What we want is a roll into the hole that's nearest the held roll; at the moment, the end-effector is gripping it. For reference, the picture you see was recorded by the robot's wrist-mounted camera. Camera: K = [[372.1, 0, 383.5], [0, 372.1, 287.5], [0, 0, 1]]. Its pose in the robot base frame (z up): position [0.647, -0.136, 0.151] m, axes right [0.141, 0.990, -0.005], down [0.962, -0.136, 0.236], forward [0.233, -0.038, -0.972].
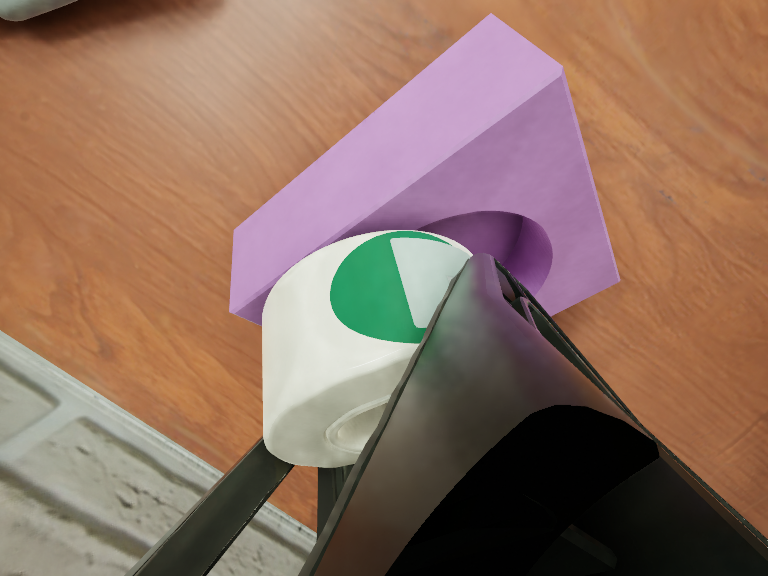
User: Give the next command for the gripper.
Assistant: Shift the roll 1.90 cm right and 0.84 cm to the far side. Then guide it straight in.

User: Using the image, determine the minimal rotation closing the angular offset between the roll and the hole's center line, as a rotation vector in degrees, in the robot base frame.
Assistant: [0, 0, 0]

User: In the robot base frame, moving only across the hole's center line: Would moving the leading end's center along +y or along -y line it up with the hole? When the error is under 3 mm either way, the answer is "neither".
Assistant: +y

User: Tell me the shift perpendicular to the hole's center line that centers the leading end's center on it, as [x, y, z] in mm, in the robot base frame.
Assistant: [2.7, 19.8, -5.5]

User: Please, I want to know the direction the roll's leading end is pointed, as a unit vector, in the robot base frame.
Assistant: [-0.61, -0.13, -0.78]

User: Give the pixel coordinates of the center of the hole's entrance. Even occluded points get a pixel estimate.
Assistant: x=451, y=295

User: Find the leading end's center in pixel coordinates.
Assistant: x=377, y=311

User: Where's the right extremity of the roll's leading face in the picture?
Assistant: x=483, y=275

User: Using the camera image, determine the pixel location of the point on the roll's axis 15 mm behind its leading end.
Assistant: x=390, y=365

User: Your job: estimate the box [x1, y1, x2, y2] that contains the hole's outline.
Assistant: [348, 210, 552, 351]

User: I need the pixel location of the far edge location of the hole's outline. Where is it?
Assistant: x=460, y=343

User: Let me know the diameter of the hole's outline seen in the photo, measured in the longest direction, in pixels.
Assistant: 215 px

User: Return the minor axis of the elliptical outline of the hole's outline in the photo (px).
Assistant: 123 px

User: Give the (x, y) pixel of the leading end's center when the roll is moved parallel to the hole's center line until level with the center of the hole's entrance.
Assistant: x=374, y=301

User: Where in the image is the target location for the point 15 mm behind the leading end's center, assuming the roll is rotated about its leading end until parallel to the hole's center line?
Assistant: x=391, y=365
